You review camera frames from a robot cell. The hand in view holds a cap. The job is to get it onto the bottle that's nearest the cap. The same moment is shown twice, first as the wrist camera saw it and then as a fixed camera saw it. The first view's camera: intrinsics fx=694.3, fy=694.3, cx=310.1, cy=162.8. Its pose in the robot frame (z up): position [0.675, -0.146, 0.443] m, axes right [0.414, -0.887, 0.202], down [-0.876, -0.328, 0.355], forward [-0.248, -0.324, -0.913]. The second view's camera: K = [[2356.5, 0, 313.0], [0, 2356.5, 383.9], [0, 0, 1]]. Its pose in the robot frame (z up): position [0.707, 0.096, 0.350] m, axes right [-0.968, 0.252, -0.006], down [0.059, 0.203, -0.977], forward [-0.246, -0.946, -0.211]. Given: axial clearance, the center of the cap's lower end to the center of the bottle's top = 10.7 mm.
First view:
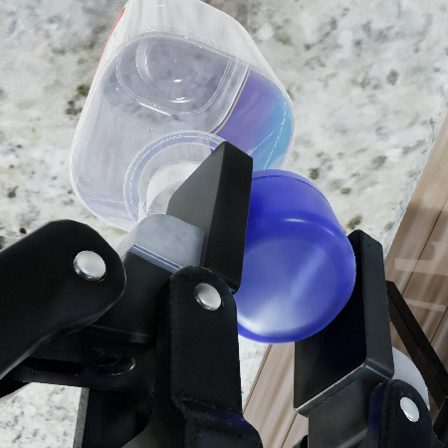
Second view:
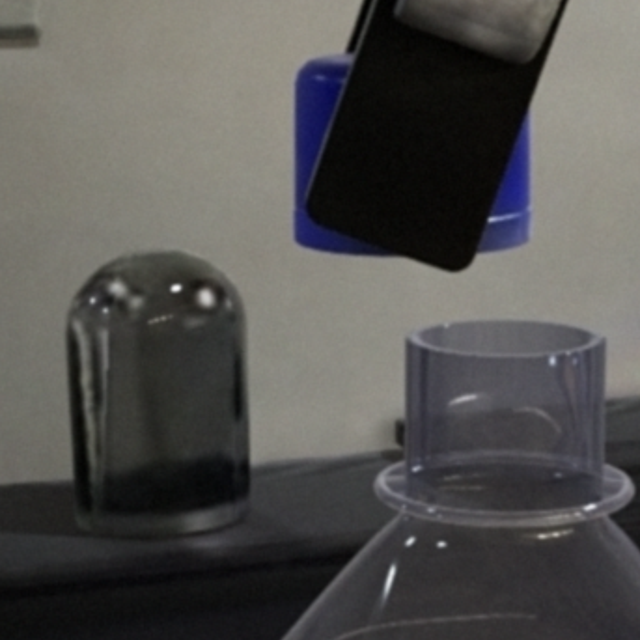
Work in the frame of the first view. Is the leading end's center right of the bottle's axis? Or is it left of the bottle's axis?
right
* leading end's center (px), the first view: (267, 232)
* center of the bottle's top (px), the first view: (193, 222)
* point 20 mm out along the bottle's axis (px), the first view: (197, 264)
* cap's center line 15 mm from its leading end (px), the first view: (278, 264)
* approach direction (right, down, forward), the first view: [-0.20, -0.35, 0.91]
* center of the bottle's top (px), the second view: (505, 337)
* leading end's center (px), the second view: (412, 239)
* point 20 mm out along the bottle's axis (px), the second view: (506, 178)
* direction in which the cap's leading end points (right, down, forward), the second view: [0.01, 0.98, 0.20]
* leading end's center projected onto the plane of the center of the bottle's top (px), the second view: (412, 320)
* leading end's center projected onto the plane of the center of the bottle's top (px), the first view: (260, 212)
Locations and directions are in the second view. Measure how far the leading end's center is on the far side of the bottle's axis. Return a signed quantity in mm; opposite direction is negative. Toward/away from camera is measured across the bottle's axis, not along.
10.9
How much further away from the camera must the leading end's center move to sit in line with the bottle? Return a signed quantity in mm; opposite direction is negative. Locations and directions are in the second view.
-10.9
